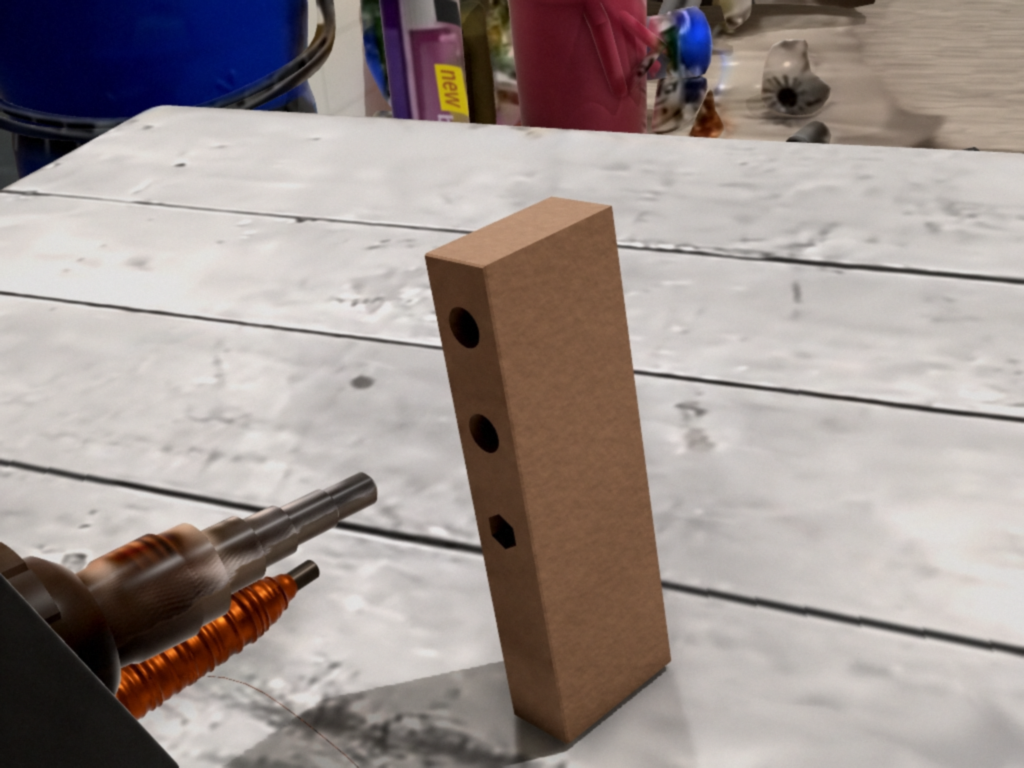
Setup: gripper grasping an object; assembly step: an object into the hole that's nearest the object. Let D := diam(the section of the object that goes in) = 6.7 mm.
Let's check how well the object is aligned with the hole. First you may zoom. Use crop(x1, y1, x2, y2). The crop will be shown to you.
crop(180, 280, 540, 640)
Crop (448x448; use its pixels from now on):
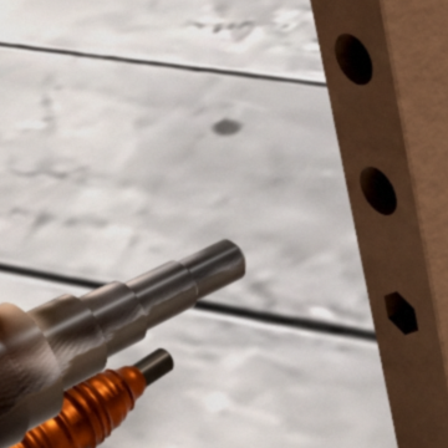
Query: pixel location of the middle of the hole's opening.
(378, 191)
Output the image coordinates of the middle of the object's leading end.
(235, 257)
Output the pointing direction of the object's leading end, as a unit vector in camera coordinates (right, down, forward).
[0.70, -0.33, 0.63]
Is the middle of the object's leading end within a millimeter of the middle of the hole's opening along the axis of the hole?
No
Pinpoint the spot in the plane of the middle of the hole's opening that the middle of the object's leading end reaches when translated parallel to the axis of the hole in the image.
(377, 176)
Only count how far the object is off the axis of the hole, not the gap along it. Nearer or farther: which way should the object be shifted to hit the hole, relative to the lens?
Farther
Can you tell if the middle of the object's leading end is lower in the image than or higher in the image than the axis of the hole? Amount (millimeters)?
Higher, 1.8 mm
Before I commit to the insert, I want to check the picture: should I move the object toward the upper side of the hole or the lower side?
Move it toward the lower side in the picture.
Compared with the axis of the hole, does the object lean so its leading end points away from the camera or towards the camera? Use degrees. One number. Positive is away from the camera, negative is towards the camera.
3.7
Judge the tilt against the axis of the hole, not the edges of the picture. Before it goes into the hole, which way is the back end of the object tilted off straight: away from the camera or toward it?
The back end is tilted 3.7° toward the camera.
